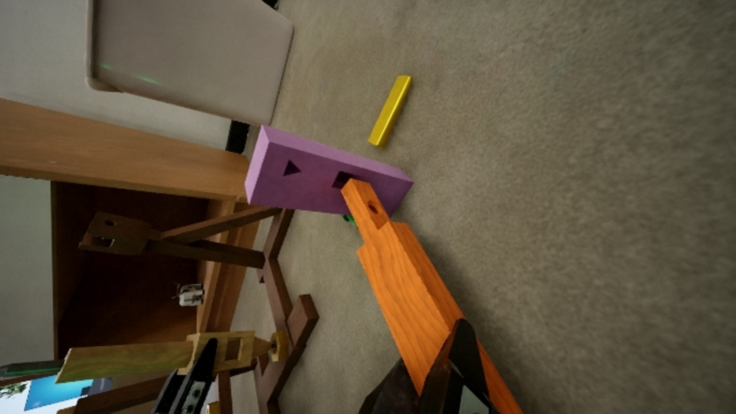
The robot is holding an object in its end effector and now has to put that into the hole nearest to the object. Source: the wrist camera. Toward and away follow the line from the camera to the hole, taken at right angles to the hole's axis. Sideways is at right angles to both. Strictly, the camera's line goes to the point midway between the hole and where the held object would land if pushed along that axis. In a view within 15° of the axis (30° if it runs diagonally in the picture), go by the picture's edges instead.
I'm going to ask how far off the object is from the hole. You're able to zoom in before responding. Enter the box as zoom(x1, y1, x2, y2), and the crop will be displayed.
zoom(300, 140, 440, 280)
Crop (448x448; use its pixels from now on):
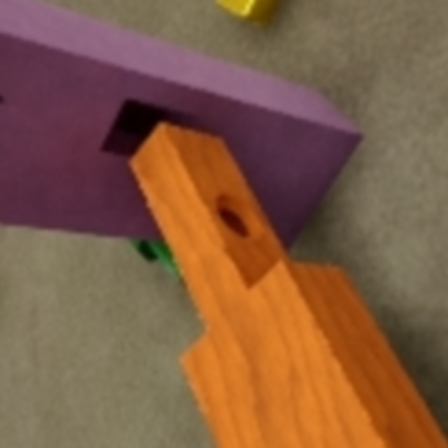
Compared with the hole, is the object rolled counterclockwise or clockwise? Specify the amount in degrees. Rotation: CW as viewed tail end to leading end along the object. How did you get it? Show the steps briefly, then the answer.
Across its leading end, its midline runs from [160, 168] to [192, 129]
Matched to the hole, that would run from [162, 168] to [190, 129]
So it's rolled about 4° clockwise
Answer: clockwise, 4°
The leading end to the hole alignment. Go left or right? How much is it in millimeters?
left, 2.5 mm
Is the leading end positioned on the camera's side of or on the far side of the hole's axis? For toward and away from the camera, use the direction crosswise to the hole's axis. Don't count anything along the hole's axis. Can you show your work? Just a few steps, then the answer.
Leading end at [176, 149], hole at [150, 133]
Gap along the axis ≈ 3.3 mm
Pushed straight in, it lands at [169, 140]
Its miss has a component of 17.8 px away from the camera
Scale that way ≈ 3.49 px/mm
Offset = 17.8 / 3.49 = 5.1 mm
Answer: far side
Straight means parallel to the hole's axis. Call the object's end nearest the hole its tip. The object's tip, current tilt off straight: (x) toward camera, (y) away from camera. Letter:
x
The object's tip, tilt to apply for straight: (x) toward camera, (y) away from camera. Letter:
y
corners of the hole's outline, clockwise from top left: [125, 98], [198, 116], [172, 165], [99, 150]
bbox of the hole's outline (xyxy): [99, 98, 198, 165]
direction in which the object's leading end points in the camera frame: [-0.40, -0.76, 0.52]
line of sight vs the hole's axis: 41°
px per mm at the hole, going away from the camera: 3.6
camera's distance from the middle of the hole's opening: 16.0 cm
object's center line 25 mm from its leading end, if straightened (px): [229, 221]
